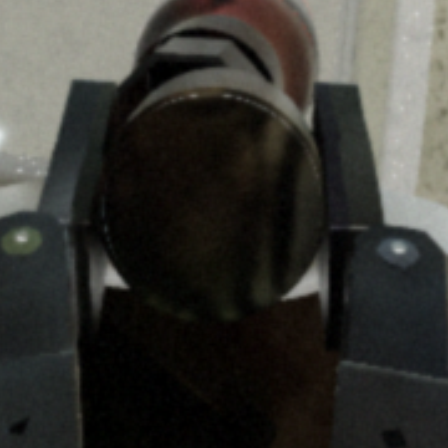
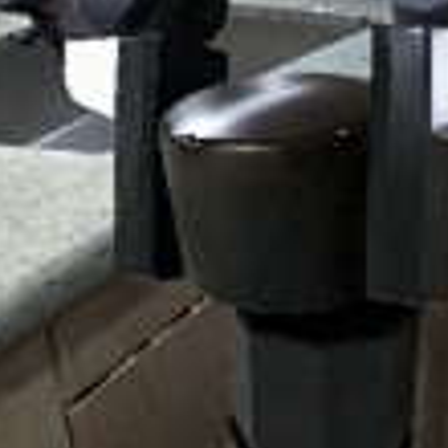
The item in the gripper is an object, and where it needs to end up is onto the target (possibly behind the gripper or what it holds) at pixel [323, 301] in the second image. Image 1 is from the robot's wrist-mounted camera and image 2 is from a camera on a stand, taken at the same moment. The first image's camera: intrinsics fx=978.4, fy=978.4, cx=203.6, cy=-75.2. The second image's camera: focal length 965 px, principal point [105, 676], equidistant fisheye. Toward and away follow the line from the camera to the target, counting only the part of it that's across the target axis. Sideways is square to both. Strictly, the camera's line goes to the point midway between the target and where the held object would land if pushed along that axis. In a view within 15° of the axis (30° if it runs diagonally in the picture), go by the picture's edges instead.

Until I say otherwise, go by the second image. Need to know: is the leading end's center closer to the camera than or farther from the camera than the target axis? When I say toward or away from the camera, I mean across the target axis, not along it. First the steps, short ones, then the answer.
The second image: leading end at [297, 259], target at [323, 301]
The first image: leading end at [217, 169], target at [183, 131]
Let g be the gap along the axis, d the offset away from the second image's camera, and s the offset to the right in the second image
s ≈ -3.7 mm
In the second image it looks 6.4 mm out along the axis: 0.88 g + 0.48 d + 0.01 s = 6.4
In the first image it looks 8.2 mm across the axis (right is positive): 0.82 d - 0.57 s = 8.2
Solving: g = 3.3 mm, d = 7.4 mm
Final answer: Farther
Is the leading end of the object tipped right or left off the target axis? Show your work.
Leading end at [297, 259]
20 mm back along its center line: [280, 138]
If it were straight, that would be at [293, 137]
The difference has a component of 13.0 px left
At about 7.07 px/mm, that's 13.0 / 7.07 = 1.8 mm
Its tail end leans asin(1.8 / 20) = 5° that way, so its leading end points right
Final answer: Right
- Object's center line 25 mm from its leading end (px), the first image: [212, 207]
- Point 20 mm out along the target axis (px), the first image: [164, 160]
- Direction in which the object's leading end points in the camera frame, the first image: [0.04, 0.03, 1.00]
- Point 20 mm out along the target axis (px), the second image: [321, 176]
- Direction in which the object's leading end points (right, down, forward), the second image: [0.22, 0.63, 0.75]
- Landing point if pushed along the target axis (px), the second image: [298, 278]
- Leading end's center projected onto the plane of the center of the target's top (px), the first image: [219, 164]
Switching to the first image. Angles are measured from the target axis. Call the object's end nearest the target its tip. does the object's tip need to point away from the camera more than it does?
no
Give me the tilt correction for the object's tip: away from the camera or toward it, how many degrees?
Toward the camera, 4°
